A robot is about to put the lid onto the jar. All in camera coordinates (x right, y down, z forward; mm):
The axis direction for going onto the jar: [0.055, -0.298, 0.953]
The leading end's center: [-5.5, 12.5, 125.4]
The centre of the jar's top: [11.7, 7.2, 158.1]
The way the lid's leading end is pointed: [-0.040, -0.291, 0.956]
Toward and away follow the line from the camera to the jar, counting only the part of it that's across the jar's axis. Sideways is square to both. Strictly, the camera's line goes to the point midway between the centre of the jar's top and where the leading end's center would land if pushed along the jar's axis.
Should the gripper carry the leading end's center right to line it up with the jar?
yes
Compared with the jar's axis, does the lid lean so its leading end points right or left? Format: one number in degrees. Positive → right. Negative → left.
-5
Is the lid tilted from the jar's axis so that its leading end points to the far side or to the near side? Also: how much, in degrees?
far side, 1°
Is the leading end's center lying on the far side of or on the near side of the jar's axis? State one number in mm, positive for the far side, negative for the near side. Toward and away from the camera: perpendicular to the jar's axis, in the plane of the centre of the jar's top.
-3
